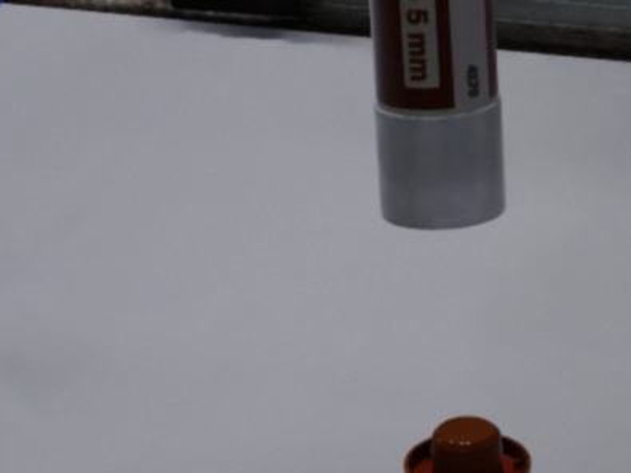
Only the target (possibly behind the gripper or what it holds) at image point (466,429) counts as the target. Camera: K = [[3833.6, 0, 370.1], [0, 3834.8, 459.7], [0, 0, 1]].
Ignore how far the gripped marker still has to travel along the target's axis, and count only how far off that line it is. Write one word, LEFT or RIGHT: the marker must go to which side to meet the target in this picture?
RIGHT
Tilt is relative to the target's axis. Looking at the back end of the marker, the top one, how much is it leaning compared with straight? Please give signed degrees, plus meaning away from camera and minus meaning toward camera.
+9°
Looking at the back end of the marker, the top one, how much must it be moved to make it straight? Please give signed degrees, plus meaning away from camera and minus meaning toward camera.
-9°
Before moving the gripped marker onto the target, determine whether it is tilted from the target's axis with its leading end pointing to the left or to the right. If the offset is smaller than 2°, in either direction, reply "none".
none
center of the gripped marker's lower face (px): (443, 211)
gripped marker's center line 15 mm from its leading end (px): (437, 110)
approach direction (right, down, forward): [0.04, 0.86, 0.50]
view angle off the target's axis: 60°
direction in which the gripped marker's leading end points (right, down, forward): [0.06, 0.93, 0.36]
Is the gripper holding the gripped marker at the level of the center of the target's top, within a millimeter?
no
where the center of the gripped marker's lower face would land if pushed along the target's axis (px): (452, 431)
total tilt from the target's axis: 9°
